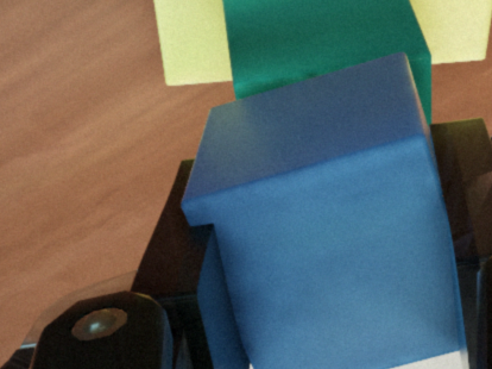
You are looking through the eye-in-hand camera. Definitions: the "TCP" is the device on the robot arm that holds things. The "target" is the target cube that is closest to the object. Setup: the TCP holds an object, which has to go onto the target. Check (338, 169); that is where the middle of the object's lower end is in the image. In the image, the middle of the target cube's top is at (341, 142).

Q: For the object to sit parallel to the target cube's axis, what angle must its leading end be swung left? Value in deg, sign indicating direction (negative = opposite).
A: +5.4
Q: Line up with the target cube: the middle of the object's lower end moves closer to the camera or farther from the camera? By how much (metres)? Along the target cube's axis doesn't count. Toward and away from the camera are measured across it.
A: farther, 0.0023 m
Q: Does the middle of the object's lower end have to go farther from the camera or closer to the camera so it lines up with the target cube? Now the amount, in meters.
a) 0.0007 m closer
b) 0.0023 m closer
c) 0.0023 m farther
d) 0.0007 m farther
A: c
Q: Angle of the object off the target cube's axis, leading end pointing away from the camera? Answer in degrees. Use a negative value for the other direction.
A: +18.9
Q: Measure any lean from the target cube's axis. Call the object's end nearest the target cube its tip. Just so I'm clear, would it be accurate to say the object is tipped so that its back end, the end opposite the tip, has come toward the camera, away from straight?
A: Yes
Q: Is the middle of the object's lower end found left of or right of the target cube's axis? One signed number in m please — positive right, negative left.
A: -0.0014
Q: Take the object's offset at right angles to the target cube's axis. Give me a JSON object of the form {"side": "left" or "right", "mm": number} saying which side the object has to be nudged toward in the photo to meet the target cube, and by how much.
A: {"side": "right", "mm": 1.4}
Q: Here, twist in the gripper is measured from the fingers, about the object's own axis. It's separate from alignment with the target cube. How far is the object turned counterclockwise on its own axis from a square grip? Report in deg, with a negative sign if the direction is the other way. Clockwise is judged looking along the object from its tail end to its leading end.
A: +9.2
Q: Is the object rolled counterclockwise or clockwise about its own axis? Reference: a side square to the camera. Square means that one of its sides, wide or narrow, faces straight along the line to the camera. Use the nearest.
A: counterclockwise
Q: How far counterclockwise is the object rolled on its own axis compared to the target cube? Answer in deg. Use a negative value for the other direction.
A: +11.6
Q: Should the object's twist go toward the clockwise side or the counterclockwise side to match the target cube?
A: clockwise
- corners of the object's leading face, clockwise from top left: (208, 107), (405, 48), (459, 228), (278, 278)
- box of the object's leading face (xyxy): [208, 48, 459, 278]
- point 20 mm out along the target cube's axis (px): (364, 237)
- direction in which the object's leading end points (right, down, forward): [-0.03, -0.43, 0.90]
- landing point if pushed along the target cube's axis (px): (329, 133)
